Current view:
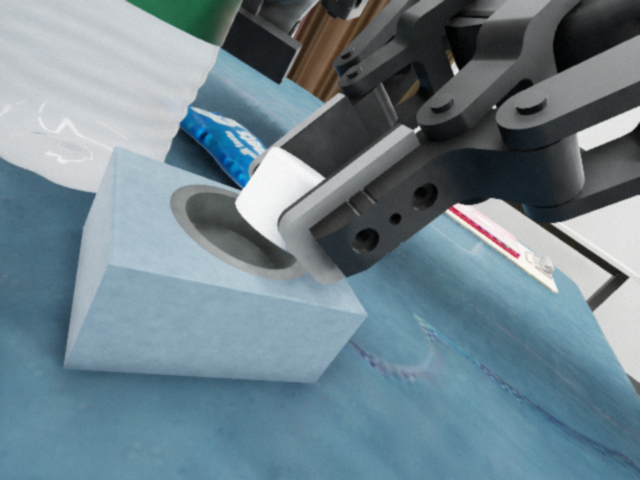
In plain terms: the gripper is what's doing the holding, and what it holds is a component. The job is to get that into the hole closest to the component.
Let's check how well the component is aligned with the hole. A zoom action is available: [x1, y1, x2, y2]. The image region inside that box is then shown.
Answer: [110, 90, 380, 360]
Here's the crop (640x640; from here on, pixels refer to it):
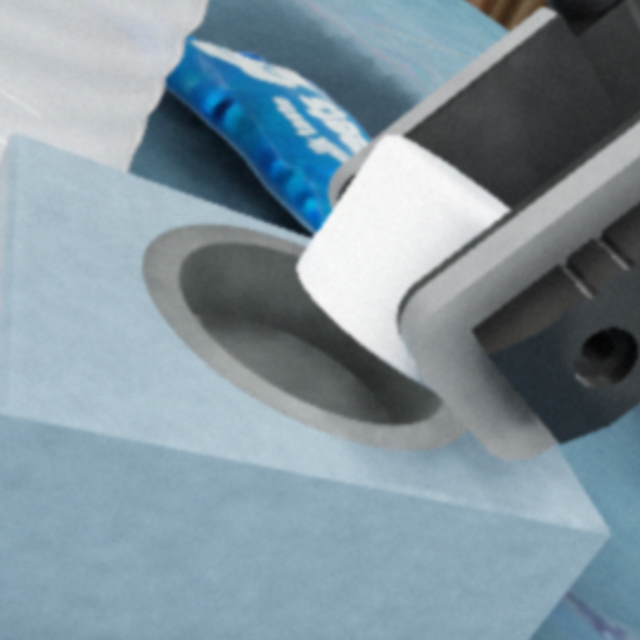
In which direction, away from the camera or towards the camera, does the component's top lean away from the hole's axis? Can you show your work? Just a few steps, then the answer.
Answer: Bottom at [399, 336]
10 mm back along its center line: [450, 270]
If it were straight, that would be at [441, 268]
The difference has a component of 4.5 px away from the camera
At about 2.77 px/mm, that's 4.5 / 2.77 = 1.6 mm
Its top leans asin(1.6 / 10) = 9° that way, so its bottom points towards the camera
Answer: Away
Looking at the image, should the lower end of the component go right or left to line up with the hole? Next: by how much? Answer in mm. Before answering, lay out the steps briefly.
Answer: Bottom at [399, 336], hole at [320, 327]
Gap along the axis ≈ 4.7 mm
Pushed straight in, it lands at [381, 367]
Its miss has a component of 72.1 px right
Scale that way ≈ 8.39 px/mm
Offset = 72.1 / 8.39 = 8.6 mm
Answer: Left, 8.6 mm
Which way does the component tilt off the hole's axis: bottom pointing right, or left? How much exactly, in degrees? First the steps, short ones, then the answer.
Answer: Bottom at [399, 336]
10 mm back along its center line: [450, 270]
If it were straight, that would be at [441, 268]
The difference has a component of 9.8 px right
At about 8.66 px/mm, that's 9.8 / 8.66 = 1.1 mm
Its top leans asin(1.1 / 10) = 6° that way, so its bottom points left
Answer: Left, 6 degrees
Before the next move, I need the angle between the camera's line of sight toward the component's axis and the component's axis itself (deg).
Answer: 76 degrees
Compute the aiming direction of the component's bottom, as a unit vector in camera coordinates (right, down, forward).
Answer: [-0.61, 0.77, 0.19]
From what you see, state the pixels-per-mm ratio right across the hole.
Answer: 8.4
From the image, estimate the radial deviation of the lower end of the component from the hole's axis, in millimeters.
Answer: 8.7 mm
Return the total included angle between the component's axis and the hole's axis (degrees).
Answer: 11 degrees
